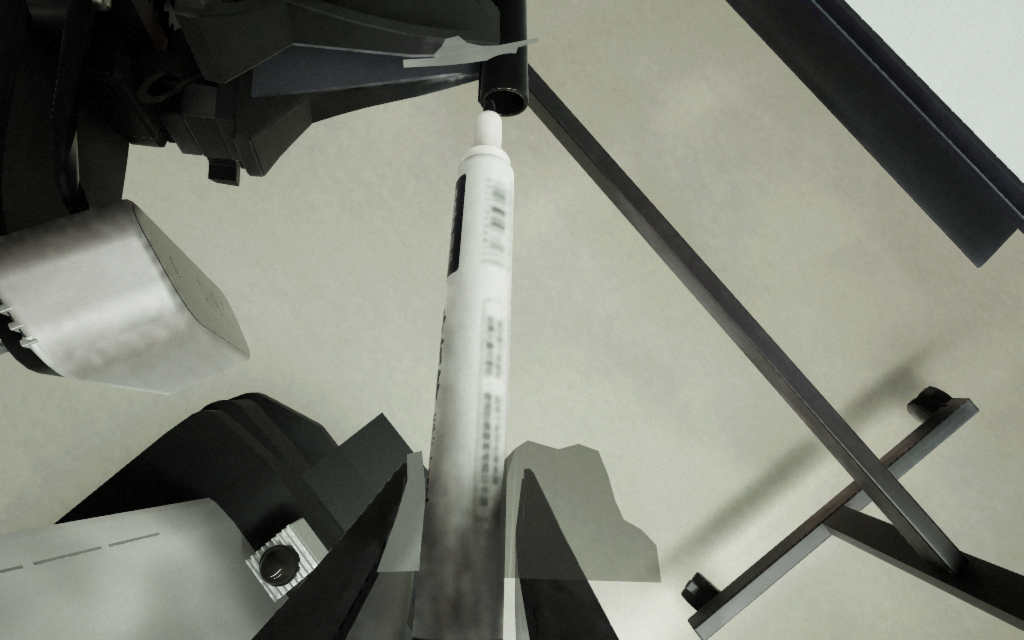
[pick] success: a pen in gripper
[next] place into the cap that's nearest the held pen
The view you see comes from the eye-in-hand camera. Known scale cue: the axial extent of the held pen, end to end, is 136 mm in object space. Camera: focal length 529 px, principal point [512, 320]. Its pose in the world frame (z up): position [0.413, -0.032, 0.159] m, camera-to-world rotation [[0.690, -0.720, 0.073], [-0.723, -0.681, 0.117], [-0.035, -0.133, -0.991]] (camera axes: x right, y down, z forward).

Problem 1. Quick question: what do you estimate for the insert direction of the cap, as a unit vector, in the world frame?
[0.74, 0.67, -0.06]
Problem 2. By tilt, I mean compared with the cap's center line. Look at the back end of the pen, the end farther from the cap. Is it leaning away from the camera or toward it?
Toward it
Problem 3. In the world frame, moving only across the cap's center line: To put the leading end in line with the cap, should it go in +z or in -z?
-z
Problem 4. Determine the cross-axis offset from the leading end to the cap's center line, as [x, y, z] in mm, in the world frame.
[2.3, -2.9, -4.7]
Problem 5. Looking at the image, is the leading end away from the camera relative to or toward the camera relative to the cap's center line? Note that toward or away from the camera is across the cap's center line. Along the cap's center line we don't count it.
toward
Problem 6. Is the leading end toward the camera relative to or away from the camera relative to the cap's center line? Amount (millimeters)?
toward, 4 mm
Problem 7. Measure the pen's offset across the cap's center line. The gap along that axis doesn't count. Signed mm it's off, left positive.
4 mm
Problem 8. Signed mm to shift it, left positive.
-4 mm
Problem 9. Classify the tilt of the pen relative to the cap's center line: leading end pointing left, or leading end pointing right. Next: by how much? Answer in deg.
right, 1°
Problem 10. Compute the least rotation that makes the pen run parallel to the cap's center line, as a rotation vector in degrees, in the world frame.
[10, -11, 0]
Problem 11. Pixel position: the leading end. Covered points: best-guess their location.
[490, 101]
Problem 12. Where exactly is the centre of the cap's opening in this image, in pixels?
[504, 103]
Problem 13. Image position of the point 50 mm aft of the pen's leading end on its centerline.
[481, 248]
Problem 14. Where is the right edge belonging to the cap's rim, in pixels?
[524, 104]
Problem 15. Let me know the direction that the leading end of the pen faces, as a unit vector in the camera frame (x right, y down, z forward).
[0.02, -0.90, 0.44]
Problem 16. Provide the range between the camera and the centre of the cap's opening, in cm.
16.7 cm
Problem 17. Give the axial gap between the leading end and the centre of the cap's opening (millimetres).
2 mm
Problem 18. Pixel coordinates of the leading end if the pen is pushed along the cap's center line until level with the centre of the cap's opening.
[490, 93]
